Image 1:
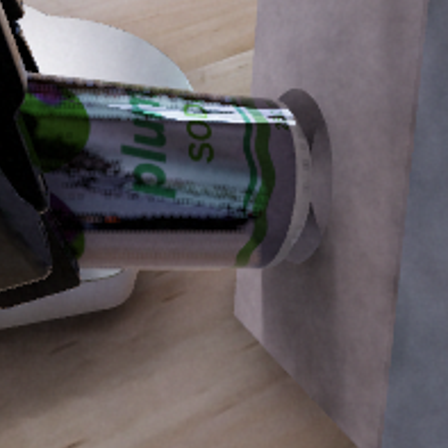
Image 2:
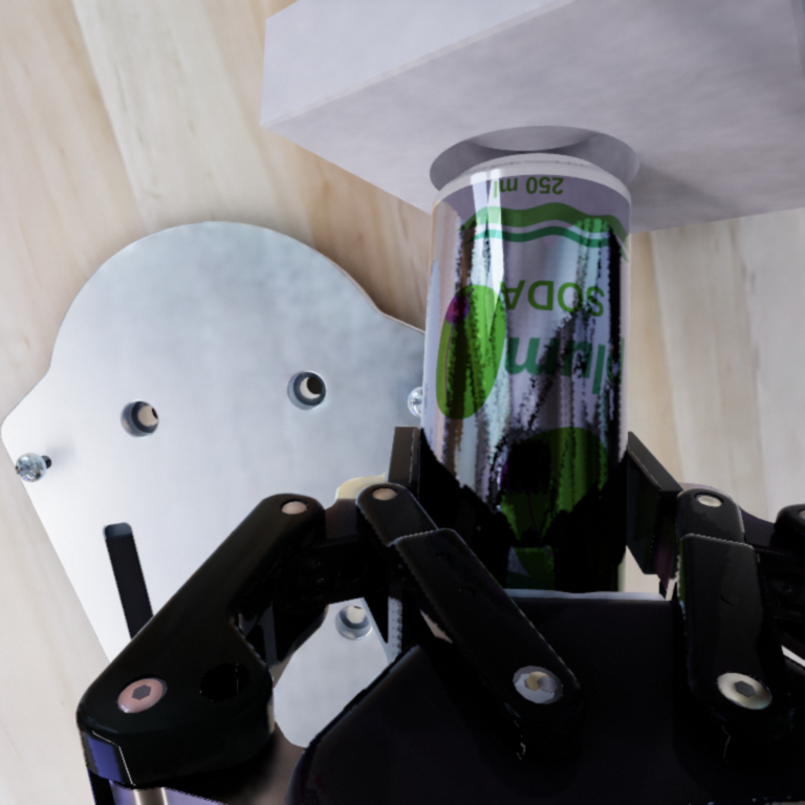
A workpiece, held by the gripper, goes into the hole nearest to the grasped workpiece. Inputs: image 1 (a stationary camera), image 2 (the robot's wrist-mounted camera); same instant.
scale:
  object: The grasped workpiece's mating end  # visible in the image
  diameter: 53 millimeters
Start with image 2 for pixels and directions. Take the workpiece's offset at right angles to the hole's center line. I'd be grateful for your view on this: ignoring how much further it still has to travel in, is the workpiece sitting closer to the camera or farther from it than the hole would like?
farther
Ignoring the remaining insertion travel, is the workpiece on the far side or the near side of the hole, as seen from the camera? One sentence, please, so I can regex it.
It is on the far side.
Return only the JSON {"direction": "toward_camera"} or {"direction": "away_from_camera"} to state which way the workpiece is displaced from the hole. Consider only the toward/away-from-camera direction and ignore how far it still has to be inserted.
{"direction": "away_from_camera"}
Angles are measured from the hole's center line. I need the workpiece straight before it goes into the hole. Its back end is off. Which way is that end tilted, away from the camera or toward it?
Toward the camera.
